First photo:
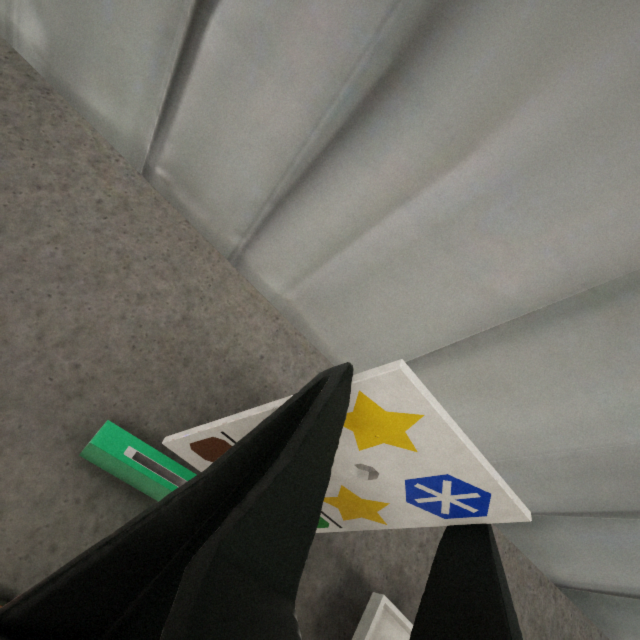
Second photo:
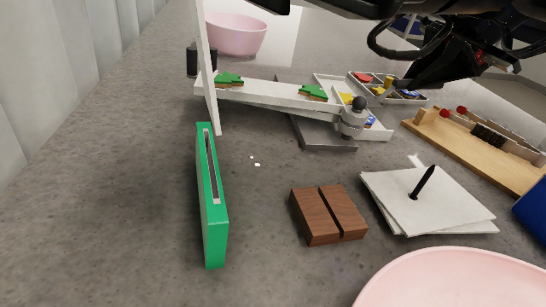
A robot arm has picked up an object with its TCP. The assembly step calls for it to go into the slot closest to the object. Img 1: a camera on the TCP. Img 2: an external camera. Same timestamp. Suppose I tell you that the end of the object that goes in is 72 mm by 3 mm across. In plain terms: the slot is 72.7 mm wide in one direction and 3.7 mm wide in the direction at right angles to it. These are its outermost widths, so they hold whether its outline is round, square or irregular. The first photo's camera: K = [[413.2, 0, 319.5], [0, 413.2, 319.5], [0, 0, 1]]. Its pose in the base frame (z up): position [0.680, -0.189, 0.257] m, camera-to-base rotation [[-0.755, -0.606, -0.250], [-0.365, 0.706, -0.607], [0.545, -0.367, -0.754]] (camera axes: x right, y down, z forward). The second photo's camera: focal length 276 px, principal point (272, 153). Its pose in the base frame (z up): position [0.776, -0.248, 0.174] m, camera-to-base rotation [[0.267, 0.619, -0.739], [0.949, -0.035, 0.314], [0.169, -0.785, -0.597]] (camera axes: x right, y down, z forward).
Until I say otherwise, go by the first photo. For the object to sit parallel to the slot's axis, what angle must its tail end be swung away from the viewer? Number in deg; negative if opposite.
-15.4
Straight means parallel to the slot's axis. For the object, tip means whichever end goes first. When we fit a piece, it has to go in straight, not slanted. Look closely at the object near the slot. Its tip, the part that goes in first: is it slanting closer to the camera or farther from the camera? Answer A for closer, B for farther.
A
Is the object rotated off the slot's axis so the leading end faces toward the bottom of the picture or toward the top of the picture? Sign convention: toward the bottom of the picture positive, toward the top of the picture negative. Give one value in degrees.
0.4
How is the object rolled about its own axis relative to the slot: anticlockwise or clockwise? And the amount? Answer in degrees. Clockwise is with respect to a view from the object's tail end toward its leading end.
anticlockwise, 0.3°
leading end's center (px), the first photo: (230, 489)
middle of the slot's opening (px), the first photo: (200, 494)
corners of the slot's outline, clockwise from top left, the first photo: (136, 451), (262, 527), (258, 534), (131, 458)
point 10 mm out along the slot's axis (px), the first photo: (207, 493)
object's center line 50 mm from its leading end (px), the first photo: (322, 474)
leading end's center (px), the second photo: (212, 113)
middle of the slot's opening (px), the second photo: (210, 160)
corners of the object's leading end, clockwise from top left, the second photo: (205, 98), (209, 98), (221, 135), (215, 135)
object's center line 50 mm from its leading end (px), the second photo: (198, 25)
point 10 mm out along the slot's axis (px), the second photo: (210, 149)
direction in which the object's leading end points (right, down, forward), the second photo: [0.04, 0.88, 0.47]
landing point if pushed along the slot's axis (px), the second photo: (210, 160)
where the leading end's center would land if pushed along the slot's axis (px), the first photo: (200, 494)
